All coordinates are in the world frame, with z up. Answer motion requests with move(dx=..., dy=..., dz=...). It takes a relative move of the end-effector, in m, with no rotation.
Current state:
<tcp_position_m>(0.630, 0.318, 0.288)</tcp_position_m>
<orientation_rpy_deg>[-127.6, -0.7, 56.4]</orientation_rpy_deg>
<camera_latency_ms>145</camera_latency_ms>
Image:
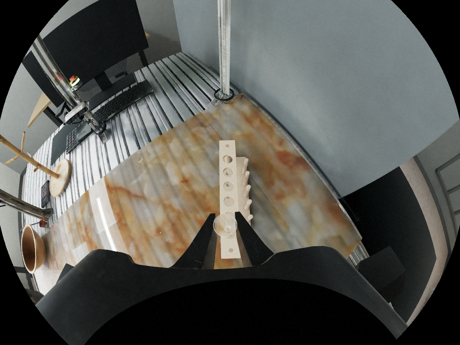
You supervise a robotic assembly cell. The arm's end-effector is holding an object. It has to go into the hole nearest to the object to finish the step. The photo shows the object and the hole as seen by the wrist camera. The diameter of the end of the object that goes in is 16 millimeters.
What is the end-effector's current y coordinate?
0.318 m
